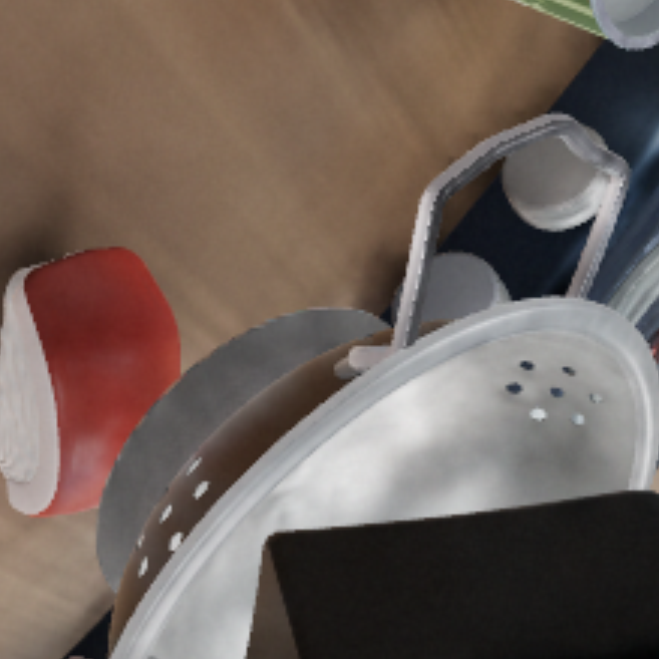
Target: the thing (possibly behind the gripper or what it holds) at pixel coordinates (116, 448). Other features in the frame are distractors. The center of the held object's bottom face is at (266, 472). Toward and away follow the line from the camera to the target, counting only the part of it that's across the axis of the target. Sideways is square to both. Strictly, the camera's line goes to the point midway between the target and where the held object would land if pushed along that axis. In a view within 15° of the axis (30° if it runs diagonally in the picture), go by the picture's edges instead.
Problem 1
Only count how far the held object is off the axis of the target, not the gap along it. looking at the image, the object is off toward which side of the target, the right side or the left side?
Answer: the right side
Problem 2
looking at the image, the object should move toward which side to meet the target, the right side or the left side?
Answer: the left side
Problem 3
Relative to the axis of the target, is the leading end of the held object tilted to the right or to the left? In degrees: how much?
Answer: right, 1.1°
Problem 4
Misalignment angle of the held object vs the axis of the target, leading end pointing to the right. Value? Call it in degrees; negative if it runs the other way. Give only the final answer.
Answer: 1.1
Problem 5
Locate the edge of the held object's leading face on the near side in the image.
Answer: (177, 372)
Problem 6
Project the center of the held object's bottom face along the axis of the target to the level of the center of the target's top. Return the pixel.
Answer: (143, 354)
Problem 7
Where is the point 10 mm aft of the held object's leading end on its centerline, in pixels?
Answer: (302, 507)
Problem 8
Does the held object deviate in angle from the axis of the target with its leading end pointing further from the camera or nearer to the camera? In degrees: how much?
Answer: further, 6.9°
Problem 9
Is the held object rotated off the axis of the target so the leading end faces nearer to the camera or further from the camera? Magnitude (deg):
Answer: further, 6.9°
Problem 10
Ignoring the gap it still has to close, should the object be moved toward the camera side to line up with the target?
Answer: No
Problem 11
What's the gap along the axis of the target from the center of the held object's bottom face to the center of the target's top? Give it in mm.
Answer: 35 mm
